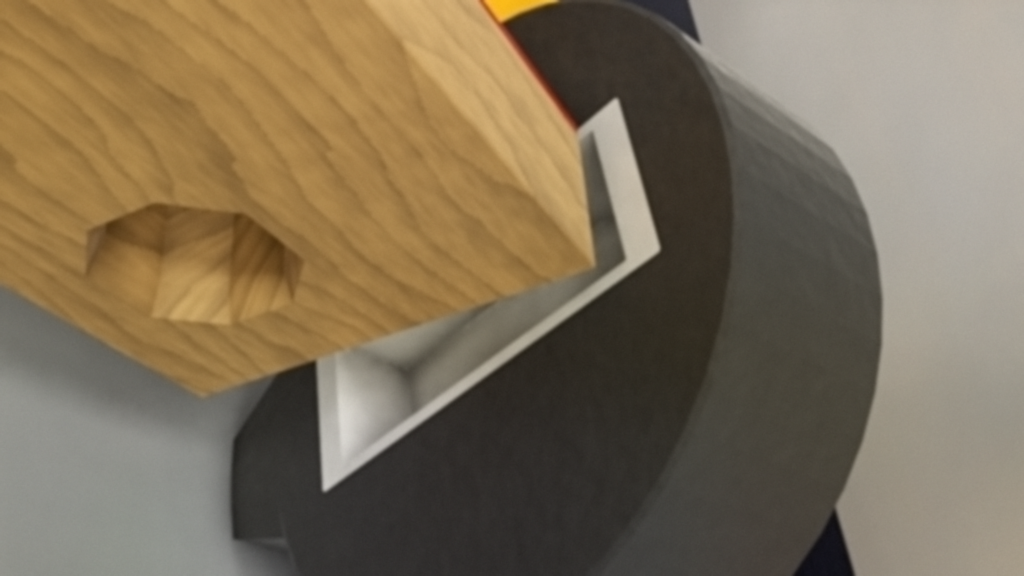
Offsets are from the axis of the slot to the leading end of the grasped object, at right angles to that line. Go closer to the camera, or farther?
Farther.
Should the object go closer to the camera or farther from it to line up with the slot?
Farther
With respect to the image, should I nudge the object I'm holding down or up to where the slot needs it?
down
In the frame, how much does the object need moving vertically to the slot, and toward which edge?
1.6 mm, toward the bottom edge
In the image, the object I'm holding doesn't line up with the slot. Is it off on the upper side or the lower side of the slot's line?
upper
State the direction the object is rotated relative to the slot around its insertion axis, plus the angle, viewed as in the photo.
clockwise, 6°
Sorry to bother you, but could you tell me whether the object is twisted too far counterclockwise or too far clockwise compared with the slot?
Clockwise
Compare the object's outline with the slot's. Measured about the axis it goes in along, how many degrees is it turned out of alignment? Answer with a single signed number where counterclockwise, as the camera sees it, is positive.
-6 degrees
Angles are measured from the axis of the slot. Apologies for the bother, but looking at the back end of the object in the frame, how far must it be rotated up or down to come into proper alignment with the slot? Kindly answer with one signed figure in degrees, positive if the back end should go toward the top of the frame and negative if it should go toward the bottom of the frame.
-13°
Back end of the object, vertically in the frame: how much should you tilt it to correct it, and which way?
13°, down
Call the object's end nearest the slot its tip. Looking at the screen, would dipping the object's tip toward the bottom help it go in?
No
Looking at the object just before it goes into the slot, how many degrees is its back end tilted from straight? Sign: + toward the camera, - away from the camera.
+16°
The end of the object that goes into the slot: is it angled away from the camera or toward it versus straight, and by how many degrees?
Away from the camera, 16°
